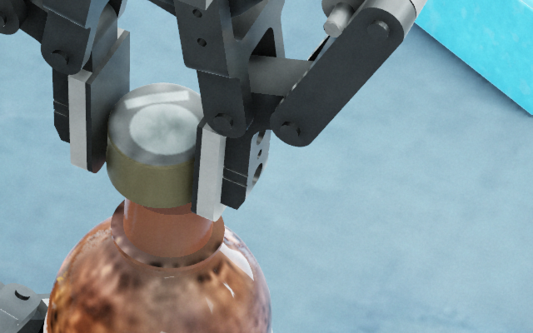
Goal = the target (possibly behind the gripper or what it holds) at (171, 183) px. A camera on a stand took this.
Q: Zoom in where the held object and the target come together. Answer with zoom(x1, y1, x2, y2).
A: zoom(50, 60, 250, 260)
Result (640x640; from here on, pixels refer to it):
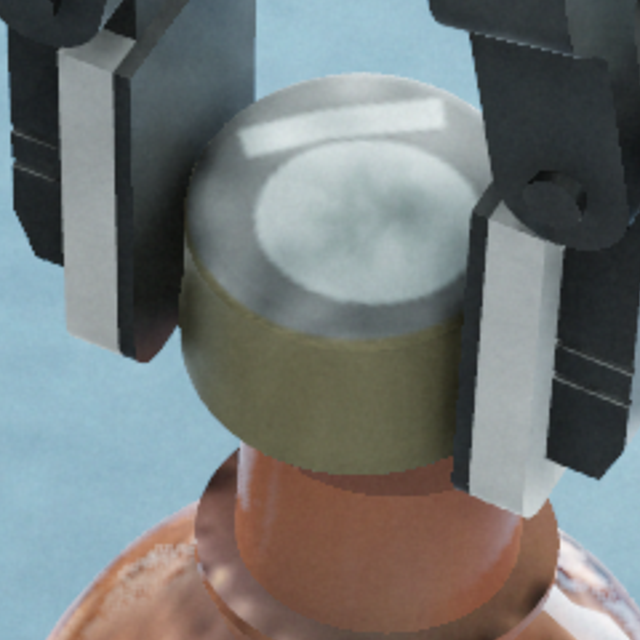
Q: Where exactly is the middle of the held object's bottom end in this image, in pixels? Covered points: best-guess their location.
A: [361, 332]
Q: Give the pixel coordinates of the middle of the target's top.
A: [389, 394]
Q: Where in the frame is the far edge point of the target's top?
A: [397, 294]
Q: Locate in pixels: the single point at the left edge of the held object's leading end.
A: [180, 325]
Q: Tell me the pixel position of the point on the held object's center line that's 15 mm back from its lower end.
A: [358, 222]
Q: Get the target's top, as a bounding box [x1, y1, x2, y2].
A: [244, 295, 534, 496]
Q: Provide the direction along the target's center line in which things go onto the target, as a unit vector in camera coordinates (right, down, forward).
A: [-0.09, 0.72, 0.68]
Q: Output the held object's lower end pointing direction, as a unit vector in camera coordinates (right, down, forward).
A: [-0.03, 0.61, 0.79]
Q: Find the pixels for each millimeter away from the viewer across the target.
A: 8.1
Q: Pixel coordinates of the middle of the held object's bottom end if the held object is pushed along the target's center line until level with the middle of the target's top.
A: [357, 382]
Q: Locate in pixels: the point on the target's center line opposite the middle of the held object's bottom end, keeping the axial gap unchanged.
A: [393, 344]
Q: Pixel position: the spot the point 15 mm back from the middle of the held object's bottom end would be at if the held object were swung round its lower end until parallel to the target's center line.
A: [370, 202]
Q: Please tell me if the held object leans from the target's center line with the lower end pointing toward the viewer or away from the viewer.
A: away
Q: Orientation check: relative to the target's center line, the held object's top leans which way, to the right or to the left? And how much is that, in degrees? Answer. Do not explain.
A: left, 3°
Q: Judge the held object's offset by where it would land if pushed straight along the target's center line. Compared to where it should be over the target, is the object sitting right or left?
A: left
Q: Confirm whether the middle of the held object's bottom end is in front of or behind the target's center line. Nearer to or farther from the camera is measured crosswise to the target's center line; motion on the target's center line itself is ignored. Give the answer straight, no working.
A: behind
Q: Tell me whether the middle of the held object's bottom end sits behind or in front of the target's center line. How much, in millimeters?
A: behind, 1.1 mm
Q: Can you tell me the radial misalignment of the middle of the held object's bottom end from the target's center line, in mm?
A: 3.1 mm
